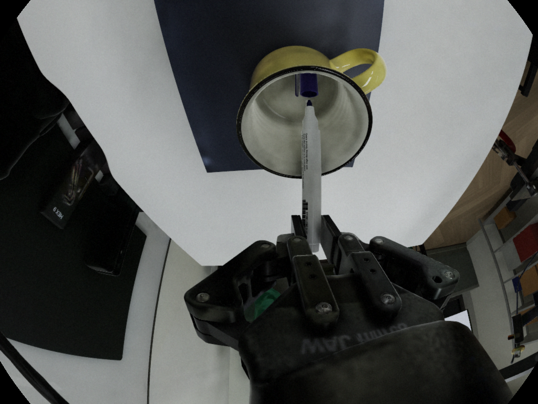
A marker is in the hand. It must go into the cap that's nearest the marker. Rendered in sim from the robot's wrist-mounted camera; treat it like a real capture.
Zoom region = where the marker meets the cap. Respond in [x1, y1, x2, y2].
[250, 50, 350, 150]
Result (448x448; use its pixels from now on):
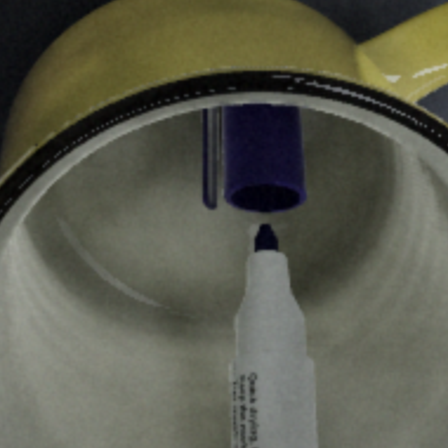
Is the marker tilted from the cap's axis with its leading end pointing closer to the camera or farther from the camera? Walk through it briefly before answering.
Leading end at [265, 223]
30 mm back along its center line: [271, 372]
If it were straight, that would be at [268, 377]
The difference has a component of 4.2 px closer to the camera
At about 1.26 px/mm, that's 4.2 / 1.26 = 3.3 mm
Its rear end leans asin(3.3 / 30) = 6° that way, so its leading end points farther from the camera
So: farther
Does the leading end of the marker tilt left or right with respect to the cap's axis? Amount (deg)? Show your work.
Leading end at [265, 223]
30 mm back along its center line: [271, 372]
If it were straight, that would be at [268, 377]
The difference has a component of 3.1 px right
At about 5.61 px/mm, that's 3.1 / 5.61 = 0.6 mm
Its rear end leans asin(0.6 / 30) = 1° that way, so its leading end points left
So: left, 1°
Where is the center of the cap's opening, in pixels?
[265, 198]
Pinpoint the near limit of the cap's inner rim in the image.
[265, 184]
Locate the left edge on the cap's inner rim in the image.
[230, 198]
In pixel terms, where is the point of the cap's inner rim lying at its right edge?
[300, 198]
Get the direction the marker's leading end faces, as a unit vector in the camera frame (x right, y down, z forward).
[0.01, -1.00, 0.02]
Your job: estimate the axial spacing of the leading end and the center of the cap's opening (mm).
6.1 mm
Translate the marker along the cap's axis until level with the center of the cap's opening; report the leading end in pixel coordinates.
[263, 194]
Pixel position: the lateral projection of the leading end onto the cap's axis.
[266, 227]
